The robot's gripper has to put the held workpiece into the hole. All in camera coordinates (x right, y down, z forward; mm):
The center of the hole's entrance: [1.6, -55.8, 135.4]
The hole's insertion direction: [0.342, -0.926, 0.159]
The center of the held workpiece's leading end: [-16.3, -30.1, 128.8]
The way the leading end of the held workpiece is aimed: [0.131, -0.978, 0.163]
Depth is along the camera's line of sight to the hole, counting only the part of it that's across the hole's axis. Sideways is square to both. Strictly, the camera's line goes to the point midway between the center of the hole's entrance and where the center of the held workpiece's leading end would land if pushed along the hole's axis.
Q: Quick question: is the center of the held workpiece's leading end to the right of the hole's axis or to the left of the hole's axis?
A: left
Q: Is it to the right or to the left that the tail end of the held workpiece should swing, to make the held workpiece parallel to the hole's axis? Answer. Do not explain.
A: left
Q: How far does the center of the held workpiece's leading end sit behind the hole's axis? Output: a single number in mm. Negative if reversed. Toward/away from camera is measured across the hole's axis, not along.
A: -0.3
